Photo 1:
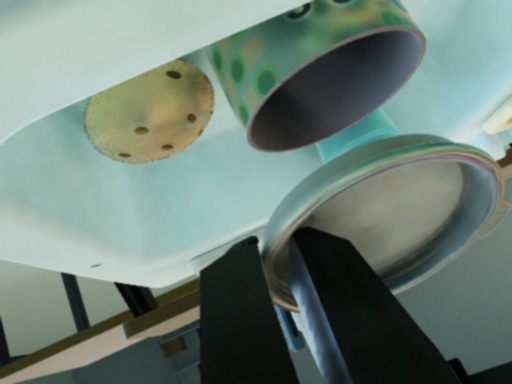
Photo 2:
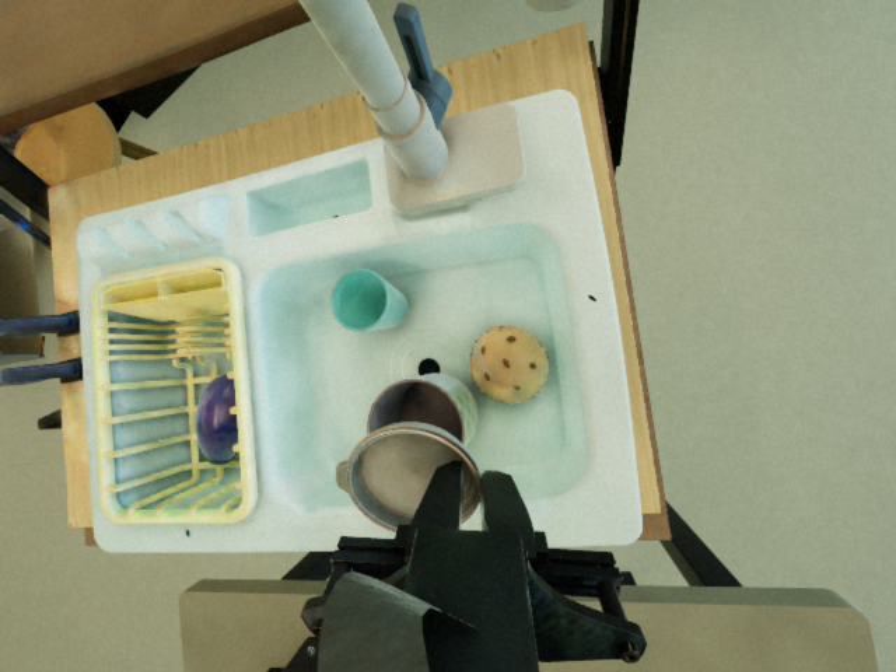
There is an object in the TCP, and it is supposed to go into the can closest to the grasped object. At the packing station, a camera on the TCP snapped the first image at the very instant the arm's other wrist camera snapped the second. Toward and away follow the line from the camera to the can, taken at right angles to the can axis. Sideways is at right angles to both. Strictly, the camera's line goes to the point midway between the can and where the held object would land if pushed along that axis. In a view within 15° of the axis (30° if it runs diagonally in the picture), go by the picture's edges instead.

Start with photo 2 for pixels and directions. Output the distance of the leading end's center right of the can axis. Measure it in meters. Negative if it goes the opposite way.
0.0142
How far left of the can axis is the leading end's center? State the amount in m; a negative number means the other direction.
-0.0142
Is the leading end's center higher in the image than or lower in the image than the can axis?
Lower
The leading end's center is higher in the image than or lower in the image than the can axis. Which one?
Lower
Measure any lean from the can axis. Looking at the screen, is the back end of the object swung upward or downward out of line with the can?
downward
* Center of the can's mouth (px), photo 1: [334, 100]
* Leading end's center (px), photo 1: [366, 220]
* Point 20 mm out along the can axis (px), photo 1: [364, 152]
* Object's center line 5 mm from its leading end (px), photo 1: [374, 234]
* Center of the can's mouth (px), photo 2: [414, 430]
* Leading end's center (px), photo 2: [415, 471]
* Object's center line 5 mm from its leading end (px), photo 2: [413, 479]
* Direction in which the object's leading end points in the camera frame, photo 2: [0.08, -0.36, 0.93]
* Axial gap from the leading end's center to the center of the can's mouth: 0.0409 m
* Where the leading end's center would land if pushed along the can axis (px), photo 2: [436, 448]
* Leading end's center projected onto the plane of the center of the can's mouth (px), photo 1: [300, 97]
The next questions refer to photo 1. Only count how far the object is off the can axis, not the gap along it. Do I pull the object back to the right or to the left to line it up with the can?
right
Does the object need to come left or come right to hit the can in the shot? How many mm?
Right, 8.7 mm
